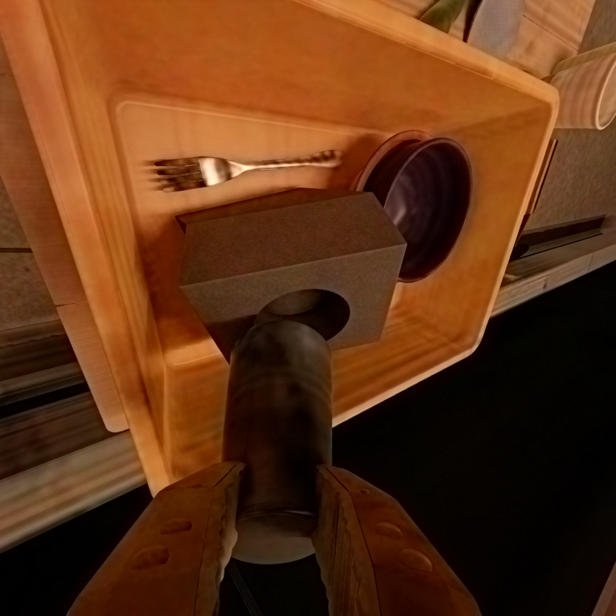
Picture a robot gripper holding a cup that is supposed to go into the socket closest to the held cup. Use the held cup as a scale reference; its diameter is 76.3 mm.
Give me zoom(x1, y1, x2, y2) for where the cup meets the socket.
zoom(90, 200, 460, 570)
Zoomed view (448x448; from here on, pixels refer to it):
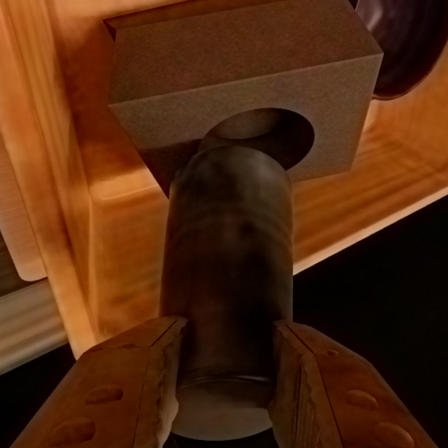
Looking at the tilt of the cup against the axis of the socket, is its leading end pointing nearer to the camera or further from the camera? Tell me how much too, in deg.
further, 23 degrees
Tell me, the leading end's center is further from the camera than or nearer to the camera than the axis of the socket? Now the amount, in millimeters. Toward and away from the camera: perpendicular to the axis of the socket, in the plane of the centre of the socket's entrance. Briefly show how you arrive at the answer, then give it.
Leading end at (232, 197), socket at (257, 149)
Gap along the axis ≈ 25.5 mm
Pushed straight in, it lands at (226, 163)
Its miss has a component of 7.7 px further from the camera
Scale that way ≈ 0.87 px/mm
Offset = 7.7 / 0.87 = 8.9 mm
Final answer: further, 8.9 mm
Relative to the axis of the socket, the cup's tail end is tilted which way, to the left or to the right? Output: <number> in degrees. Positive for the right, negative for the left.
-6
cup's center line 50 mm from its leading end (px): (229, 266)
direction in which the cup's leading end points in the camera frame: [-0.05, -0.49, 0.87]
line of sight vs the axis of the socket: 55 degrees
